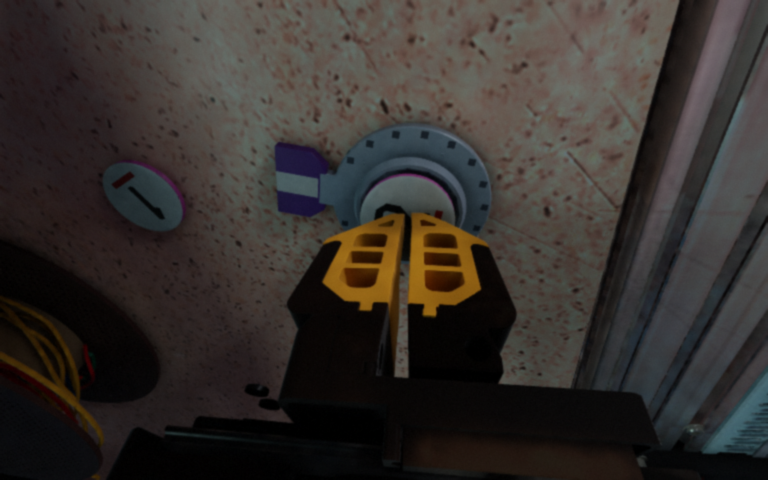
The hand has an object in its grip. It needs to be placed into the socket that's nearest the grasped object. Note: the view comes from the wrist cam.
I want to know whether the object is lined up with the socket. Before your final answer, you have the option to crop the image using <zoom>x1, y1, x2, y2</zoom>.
<zoom>340, 120, 540, 320</zoom>
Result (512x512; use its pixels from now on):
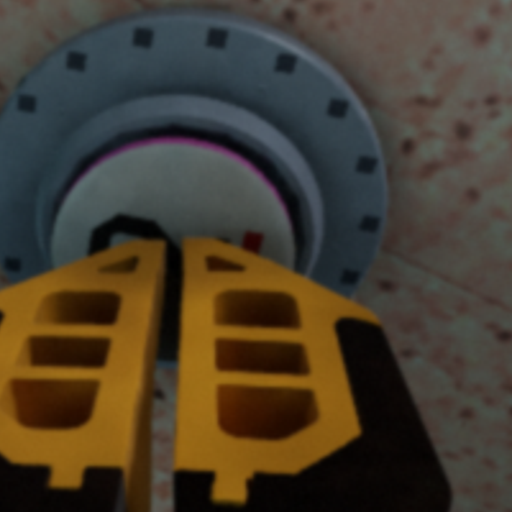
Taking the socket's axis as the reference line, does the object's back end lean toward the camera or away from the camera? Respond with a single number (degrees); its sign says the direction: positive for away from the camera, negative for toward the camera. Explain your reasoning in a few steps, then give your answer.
Leading end at [172, 251]
10 mm back along its center line: [168, 279]
If it were straight, that would be at [168, 285]
The difference has a component of 6.2 px toward the camera
At about 5.16 px/mm, that's 6.2 / 5.16 = 1.2 mm
Its back end leans asin(1.2 / 10) = 7° that way, so its leading end points away from the camera
Answer: -7
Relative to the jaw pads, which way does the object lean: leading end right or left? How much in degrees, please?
Hard to tell from this view: probably between 9° left and 19° right. A closer look or another angle would help.
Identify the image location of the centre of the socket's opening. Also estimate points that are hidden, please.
[175, 241]
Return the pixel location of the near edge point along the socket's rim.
[189, 127]
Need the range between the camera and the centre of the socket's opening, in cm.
15.5 cm
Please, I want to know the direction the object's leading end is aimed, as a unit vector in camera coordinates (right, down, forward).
[0.11, -0.50, 0.86]
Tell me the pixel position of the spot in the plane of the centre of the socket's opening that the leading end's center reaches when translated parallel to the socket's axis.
[173, 238]
